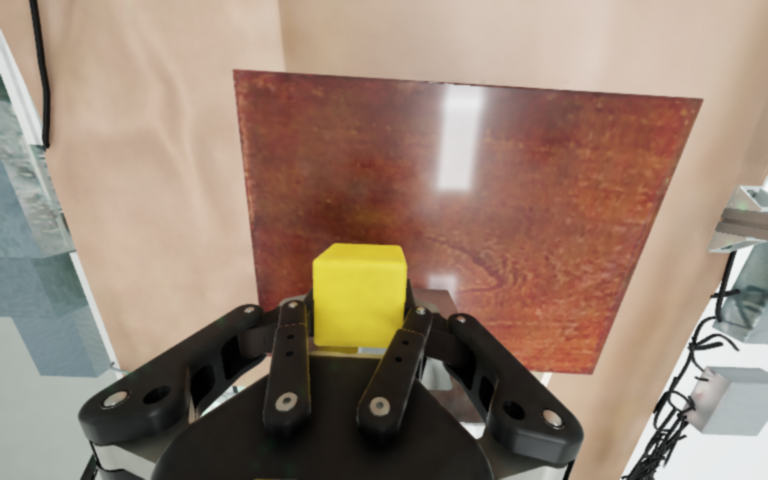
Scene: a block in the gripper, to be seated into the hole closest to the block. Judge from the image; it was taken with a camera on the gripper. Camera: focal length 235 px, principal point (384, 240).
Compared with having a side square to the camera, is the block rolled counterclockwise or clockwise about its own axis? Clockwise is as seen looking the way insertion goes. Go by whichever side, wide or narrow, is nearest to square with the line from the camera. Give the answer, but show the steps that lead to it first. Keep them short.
Across its leading end, its midline runs from (324, 324) to (399, 327)
Square to the camera, that would run from (324, 325) to (399, 325)
So it's rolled about 5° clockwise
=> Clockwise
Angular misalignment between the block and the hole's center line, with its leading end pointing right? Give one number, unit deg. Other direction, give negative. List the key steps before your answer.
Leading end at (362, 325)
50 mm back along its center line: (363, 251)
If it were straight, that would be at (363, 254)
The difference has a component of 0.4 px left
At about 1.63 px/mm, that's 0.4 / 1.63 = 0.2 mm
Its tail end leans asin(0.2 / 50) = 0° that way
=> 0
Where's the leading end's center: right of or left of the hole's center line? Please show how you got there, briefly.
Leading end at (362, 325), hole at (400, 350)
Gap along the axis ≈ 5.9 mm
Pushed straight in, it lands at (362, 333)
Its miss has a component of 38.8 px left
Scale that way ≈ 1.56 px/mm
Offset = 38.8 / 1.56 = 24.9 mm
=> Left
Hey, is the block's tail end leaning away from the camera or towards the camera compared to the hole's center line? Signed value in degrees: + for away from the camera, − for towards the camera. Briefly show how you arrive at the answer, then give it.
If it were straight, the block would be seen about 53° from end-on
It's seen about 61° from end-on
Its tail end leans 61 - 53 = 8° away from the camera, so its leading end points towards the camera
=> 8
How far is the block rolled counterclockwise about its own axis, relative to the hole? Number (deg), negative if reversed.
0
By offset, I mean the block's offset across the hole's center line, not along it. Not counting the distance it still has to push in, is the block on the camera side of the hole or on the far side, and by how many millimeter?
On the far side, 14.3 mm.
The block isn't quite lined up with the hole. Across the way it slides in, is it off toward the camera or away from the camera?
away
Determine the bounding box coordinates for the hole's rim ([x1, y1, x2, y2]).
[352, 322, 453, 390]
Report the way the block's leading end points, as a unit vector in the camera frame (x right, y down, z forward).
[-0.04, 0.99, 0.16]
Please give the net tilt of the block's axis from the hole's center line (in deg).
8°
